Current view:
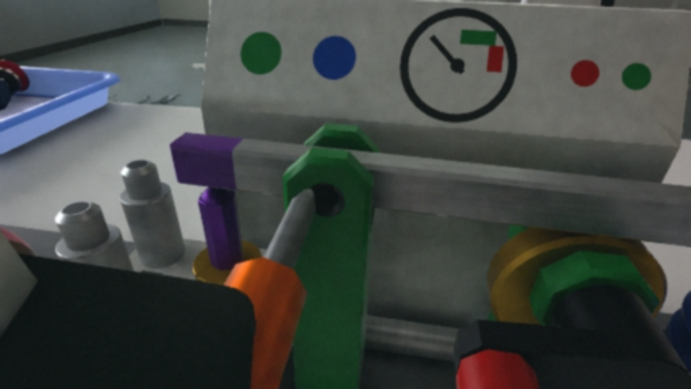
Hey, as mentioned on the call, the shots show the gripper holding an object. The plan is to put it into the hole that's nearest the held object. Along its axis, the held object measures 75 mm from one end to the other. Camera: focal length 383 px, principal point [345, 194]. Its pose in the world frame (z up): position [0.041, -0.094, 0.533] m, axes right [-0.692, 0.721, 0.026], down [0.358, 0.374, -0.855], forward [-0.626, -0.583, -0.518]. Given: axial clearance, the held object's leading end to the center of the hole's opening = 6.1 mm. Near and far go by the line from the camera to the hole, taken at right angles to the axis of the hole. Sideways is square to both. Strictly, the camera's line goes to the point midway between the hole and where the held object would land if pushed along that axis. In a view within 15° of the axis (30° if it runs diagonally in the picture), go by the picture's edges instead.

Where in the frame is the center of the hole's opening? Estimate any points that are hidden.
[325, 200]

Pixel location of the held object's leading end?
[308, 193]

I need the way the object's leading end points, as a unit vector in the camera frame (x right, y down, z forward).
[0.13, -0.49, 0.86]

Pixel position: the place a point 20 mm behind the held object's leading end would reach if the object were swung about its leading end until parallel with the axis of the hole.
[284, 243]

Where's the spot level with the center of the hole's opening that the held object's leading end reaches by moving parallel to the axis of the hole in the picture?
[314, 181]

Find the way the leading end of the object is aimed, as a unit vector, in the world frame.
[-0.81, -0.59, -0.02]

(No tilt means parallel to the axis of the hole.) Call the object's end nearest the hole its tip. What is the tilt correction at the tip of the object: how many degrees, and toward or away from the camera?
1.8° toward the camera

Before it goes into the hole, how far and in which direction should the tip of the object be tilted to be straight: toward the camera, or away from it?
1.8° toward the camera

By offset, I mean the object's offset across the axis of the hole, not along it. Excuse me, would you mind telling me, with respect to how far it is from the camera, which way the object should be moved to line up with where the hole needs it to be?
Farther from the camera

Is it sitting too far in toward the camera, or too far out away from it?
Too far in toward the camera

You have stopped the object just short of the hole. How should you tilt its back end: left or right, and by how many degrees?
Left, 1.6°

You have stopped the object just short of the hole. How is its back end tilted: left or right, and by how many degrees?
Right, 1.6°

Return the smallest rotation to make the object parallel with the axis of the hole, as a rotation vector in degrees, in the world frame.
[-1, 1, -2]

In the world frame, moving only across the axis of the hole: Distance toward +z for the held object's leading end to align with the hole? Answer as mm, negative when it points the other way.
-5.2
